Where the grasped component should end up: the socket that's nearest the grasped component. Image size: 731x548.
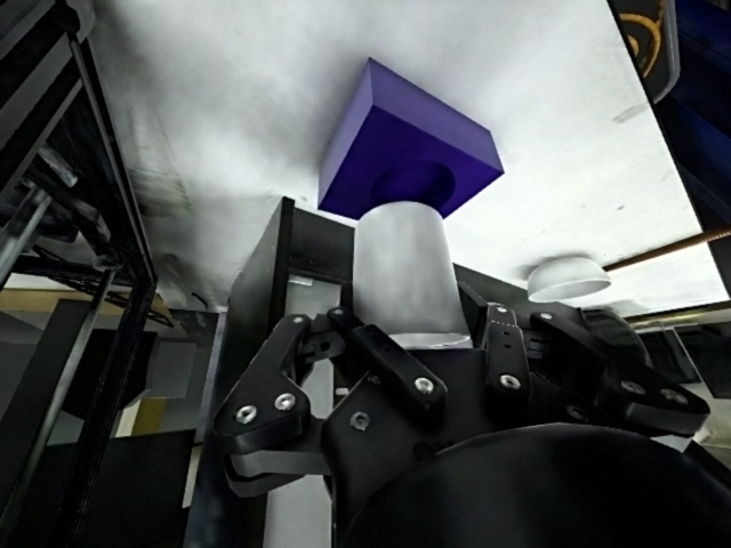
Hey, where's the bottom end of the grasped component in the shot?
(397, 226)

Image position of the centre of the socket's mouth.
(411, 194)

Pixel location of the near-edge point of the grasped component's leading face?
(393, 200)

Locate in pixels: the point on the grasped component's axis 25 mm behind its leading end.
(400, 257)

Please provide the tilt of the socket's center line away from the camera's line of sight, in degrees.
50°

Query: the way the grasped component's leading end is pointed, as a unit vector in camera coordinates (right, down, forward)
[-0.02, -0.92, 0.38]

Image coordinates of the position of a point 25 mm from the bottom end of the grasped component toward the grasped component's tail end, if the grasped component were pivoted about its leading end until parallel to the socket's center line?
(401, 256)

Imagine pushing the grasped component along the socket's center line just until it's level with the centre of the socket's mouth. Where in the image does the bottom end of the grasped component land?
(394, 194)

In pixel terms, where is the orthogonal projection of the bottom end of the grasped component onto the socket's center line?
(416, 226)

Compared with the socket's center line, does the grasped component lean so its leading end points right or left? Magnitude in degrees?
Right, 1°

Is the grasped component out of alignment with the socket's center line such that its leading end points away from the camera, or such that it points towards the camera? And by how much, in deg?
Towards, 1°

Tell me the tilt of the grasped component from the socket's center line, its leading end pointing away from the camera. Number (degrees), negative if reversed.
-1

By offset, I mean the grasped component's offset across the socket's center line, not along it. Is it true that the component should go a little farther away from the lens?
Yes
